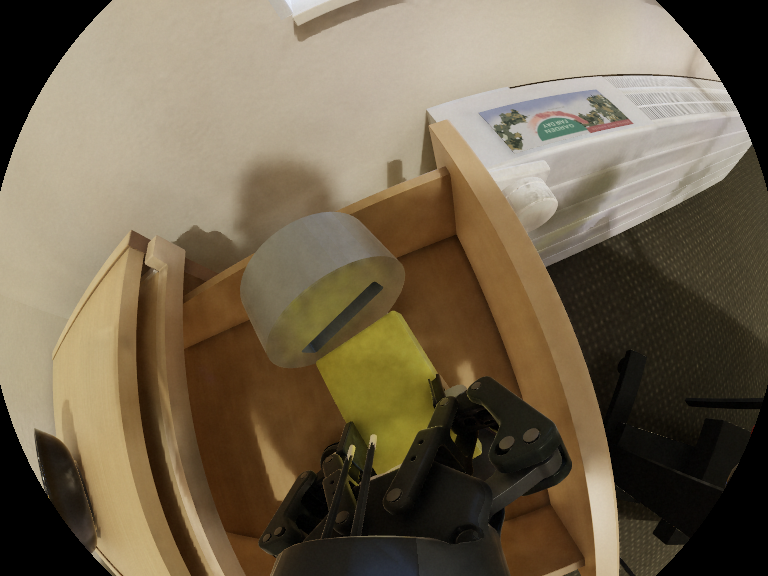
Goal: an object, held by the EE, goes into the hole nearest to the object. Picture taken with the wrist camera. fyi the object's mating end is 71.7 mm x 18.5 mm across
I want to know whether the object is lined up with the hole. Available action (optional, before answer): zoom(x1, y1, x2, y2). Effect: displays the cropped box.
zoom(190, 210, 460, 480)
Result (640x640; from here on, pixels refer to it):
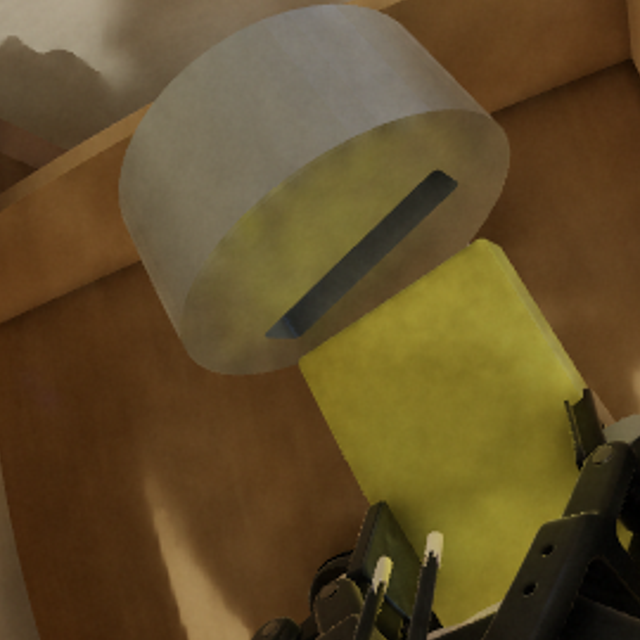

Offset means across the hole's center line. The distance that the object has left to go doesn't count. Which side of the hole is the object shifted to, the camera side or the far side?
The far side, 14.3 mm.

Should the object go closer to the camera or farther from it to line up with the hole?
Closer

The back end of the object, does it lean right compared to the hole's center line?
no

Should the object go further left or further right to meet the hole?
left

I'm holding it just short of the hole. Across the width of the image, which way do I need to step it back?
To the left.

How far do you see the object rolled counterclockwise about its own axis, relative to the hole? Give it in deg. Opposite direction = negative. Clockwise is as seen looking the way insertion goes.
-1

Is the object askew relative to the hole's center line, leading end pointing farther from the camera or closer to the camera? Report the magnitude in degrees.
closer, 5°

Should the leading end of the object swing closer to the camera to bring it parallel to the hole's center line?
no

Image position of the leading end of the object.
[394, 302]

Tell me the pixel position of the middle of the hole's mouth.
[359, 261]

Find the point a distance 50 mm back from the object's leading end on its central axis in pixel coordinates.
[476, 446]

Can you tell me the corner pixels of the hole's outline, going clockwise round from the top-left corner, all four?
[261, 337], [435, 167], [460, 183], [298, 339]

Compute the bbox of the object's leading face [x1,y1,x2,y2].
[294, 234, 497, 360]

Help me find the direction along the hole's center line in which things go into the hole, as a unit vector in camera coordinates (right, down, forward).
[-0.60, -0.69, 0.41]

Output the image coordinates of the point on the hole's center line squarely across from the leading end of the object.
[381, 291]

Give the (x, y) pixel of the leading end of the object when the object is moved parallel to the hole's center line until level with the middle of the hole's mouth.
[373, 274]
